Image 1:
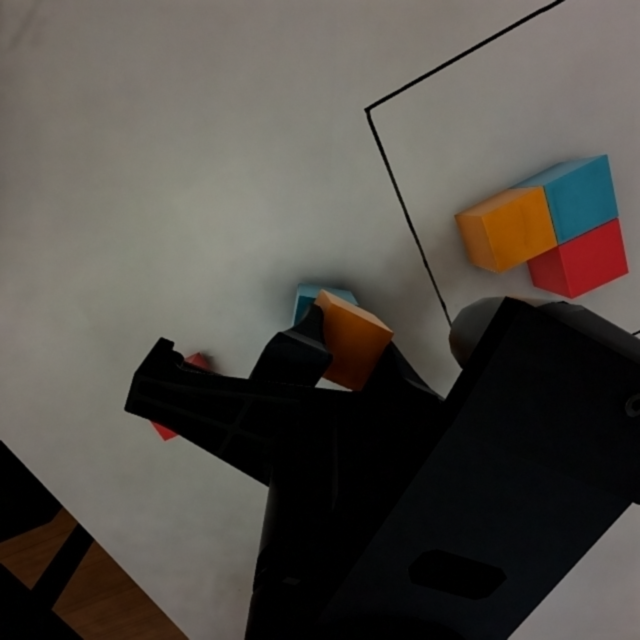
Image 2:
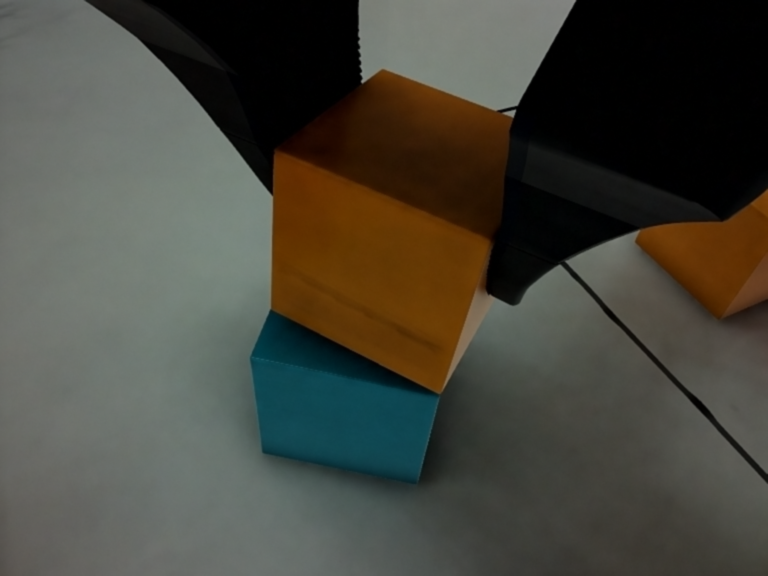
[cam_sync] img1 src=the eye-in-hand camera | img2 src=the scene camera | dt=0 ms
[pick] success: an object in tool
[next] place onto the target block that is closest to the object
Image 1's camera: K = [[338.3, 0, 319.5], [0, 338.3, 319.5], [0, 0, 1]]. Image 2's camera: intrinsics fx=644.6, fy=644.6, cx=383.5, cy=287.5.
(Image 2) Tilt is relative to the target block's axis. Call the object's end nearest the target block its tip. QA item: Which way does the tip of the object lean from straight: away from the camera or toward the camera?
The tip leans 3° toward the camera.
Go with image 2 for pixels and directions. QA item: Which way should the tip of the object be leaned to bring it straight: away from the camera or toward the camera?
The tip should be leaned 3° away from the camera.
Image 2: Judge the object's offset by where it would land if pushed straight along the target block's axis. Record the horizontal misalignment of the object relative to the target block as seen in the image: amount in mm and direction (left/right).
7 mm right
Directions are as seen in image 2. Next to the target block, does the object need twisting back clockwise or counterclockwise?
counterclockwise
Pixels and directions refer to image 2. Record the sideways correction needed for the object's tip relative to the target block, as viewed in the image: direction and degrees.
Right, 3°
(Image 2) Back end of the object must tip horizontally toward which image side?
Left
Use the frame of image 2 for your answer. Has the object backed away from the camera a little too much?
Yes
